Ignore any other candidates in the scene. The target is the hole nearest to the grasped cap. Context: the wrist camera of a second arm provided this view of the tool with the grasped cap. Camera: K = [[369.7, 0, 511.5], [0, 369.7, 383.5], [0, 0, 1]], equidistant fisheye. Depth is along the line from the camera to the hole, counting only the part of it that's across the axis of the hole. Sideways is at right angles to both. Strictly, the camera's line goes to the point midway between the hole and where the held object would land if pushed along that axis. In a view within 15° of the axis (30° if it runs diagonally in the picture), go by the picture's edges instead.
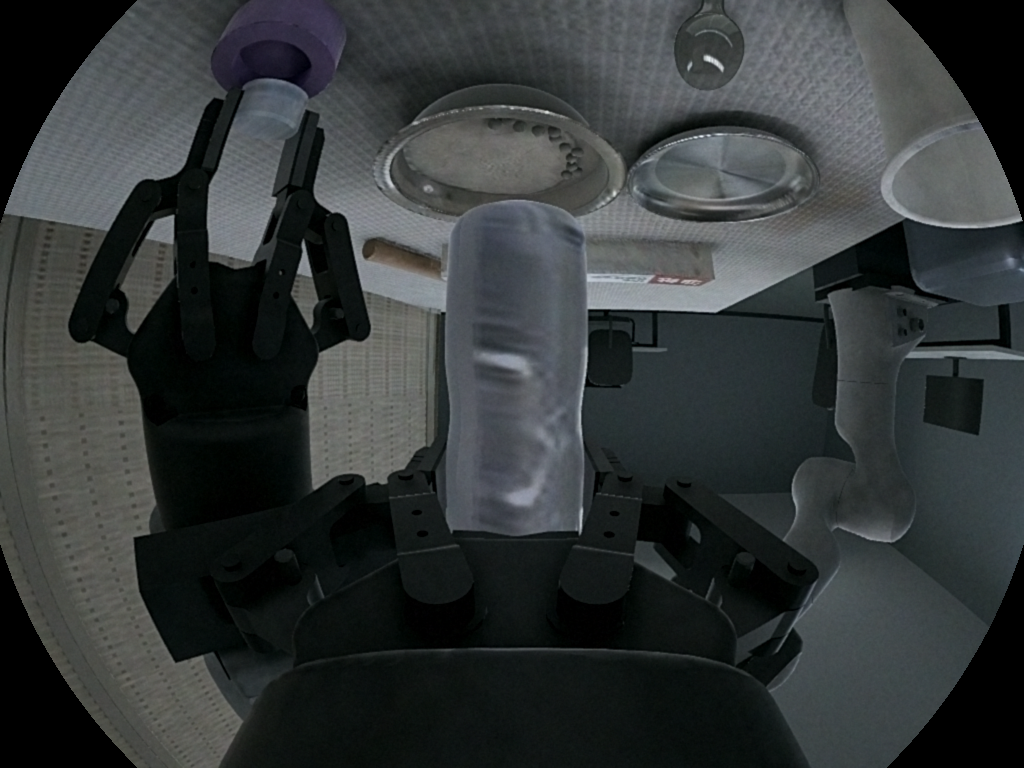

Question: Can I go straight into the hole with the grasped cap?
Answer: Not yet. Swing the grasped cap's back end 13° toward the viewer, pivoting on its leading end. Shift the grasped cap 6.1 mm to the left and 13.1 mm toward the viewer. Then push it straight in.
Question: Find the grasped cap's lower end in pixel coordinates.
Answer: [275, 95]
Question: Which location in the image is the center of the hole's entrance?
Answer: [271, 68]
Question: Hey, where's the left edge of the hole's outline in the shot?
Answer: [232, 62]
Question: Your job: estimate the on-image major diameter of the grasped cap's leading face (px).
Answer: 67
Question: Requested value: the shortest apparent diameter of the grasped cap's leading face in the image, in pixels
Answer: 29
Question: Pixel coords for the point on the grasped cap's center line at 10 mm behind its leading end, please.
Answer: [267, 115]
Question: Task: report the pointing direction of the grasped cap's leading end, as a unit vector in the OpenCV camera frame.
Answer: [0.19, -0.96, -0.20]
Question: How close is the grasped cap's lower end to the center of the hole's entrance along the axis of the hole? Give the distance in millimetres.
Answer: 3.4 mm
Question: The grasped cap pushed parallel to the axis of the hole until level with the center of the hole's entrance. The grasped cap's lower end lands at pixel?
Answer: [277, 89]
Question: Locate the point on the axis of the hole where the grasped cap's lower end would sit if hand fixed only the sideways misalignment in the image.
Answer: [268, 74]
